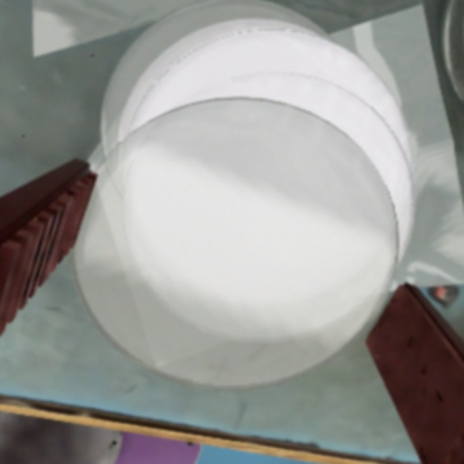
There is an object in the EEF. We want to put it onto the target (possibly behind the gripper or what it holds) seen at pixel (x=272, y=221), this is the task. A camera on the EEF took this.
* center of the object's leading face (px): (238, 258)
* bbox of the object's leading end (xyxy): [74, 96, 395, 385]
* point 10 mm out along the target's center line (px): (276, 235)
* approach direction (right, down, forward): [-0.07, -0.30, 0.95]
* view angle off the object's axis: 28°
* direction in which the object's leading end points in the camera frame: [-0.06, -0.31, 0.95]
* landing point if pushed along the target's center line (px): (237, 242)
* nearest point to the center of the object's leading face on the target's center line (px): (276, 235)
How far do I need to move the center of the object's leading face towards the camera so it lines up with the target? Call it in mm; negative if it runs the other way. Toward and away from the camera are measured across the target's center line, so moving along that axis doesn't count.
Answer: 4.8
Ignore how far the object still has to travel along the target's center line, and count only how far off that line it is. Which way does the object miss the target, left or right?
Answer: left
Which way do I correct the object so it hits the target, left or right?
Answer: right
